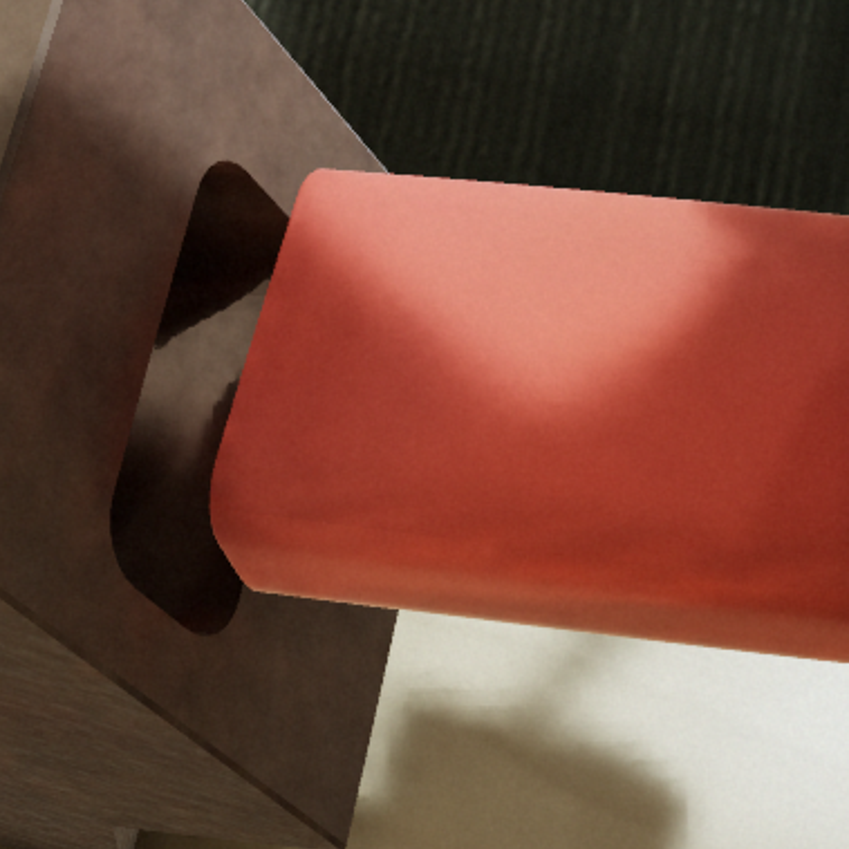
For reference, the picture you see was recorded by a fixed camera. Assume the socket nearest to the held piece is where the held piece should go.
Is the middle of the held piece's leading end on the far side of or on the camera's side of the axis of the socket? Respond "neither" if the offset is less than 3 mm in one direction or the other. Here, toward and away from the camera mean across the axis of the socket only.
camera's side
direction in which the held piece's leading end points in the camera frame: [-0.89, -0.09, 0.45]
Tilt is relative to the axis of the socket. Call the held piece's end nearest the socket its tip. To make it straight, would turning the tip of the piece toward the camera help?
No
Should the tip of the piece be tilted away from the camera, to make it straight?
Yes
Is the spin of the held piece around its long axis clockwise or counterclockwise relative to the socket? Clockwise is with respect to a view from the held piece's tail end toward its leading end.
clockwise
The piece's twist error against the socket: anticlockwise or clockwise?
The twist error is clockwise.
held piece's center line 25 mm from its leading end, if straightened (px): [513, 374]
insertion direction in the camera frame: [-0.80, 0.03, 0.60]
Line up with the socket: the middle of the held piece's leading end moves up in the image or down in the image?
down
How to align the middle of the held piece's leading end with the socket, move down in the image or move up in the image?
down
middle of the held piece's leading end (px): [282, 376]
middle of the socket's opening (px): [218, 396]
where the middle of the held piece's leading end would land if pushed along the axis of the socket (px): [194, 377]
